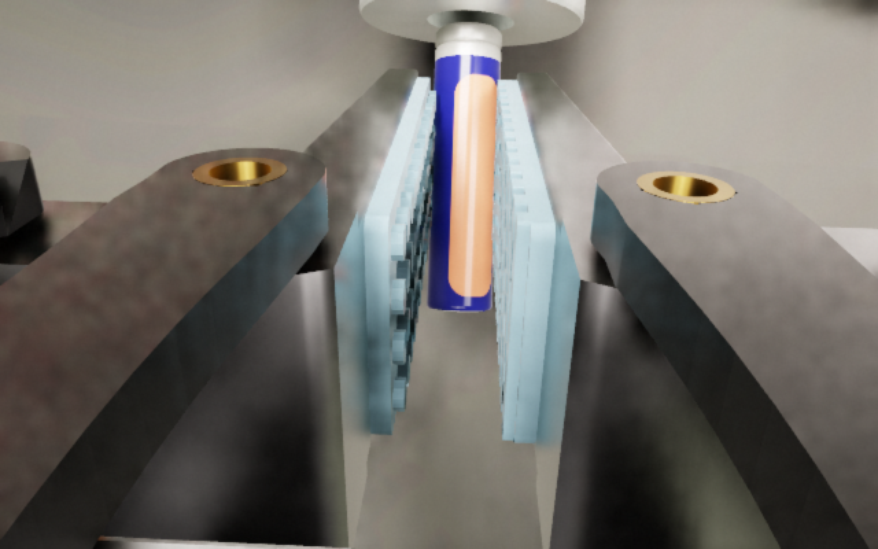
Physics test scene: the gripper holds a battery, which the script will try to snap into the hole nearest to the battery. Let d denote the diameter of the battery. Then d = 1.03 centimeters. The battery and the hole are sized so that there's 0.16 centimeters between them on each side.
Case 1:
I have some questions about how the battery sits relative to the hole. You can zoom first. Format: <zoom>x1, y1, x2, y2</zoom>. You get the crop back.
<zoom>330, 0, 640, 310</zoom>
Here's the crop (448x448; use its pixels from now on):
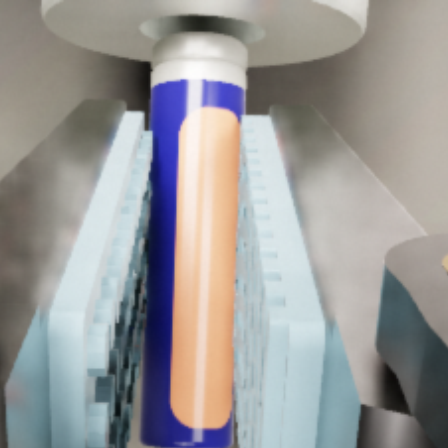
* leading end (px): (200, 36)
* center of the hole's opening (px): (202, 31)
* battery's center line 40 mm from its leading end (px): (187, 406)
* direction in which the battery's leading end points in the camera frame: [0.03, -1.00, -0.03]
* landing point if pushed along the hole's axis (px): (200, 31)
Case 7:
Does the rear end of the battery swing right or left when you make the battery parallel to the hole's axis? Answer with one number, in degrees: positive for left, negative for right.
1
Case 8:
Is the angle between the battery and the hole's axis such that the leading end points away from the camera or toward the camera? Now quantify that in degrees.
away, 4 degrees
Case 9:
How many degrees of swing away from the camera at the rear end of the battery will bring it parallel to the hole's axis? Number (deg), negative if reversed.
4
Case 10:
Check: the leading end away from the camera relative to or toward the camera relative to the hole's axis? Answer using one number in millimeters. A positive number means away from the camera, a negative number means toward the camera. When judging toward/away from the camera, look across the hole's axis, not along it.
0.0
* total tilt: 4 degrees
